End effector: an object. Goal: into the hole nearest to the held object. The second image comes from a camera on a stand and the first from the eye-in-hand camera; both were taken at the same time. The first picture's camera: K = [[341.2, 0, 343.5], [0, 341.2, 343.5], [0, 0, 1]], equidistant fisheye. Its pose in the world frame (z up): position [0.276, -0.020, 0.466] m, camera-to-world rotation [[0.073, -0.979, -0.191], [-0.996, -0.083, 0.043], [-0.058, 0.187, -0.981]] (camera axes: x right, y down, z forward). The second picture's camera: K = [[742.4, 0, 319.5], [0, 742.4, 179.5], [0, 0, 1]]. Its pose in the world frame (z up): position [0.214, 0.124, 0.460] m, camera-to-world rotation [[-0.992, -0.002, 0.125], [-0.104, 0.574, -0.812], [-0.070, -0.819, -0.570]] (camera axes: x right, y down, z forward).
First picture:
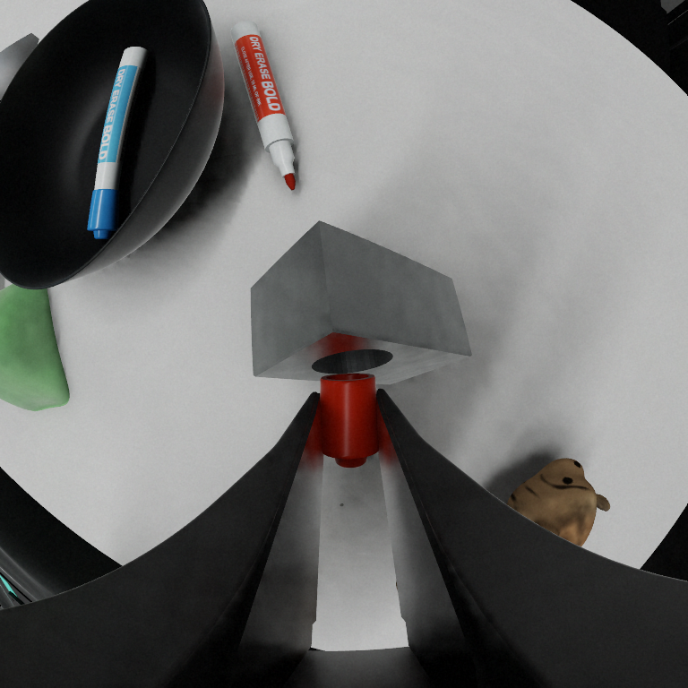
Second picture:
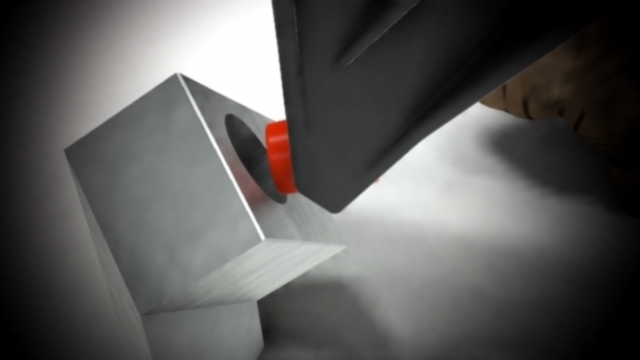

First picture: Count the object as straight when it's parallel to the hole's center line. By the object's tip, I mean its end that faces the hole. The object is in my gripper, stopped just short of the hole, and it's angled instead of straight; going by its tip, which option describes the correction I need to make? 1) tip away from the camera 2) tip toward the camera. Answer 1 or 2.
1
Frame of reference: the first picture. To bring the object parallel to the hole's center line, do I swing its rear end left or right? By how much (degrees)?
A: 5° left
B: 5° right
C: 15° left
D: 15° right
B
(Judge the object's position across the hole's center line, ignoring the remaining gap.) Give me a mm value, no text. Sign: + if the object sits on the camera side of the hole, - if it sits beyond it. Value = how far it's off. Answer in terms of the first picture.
-1.6
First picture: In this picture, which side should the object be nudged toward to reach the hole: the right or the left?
It should be nudged toward the right.
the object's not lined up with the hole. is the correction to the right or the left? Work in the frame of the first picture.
to the right
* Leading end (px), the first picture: (347, 376)
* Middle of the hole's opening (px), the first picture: (352, 362)
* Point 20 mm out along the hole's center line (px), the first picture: (361, 428)
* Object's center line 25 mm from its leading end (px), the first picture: (350, 453)
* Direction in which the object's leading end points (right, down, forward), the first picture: [-0.04, -1.00, -0.04]
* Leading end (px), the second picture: (274, 159)
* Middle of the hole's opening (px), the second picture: (256, 158)
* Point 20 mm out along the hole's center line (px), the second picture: (327, 113)
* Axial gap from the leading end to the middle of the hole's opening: 3.7 mm
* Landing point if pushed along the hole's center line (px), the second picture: (261, 167)
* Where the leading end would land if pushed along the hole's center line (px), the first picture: (346, 365)
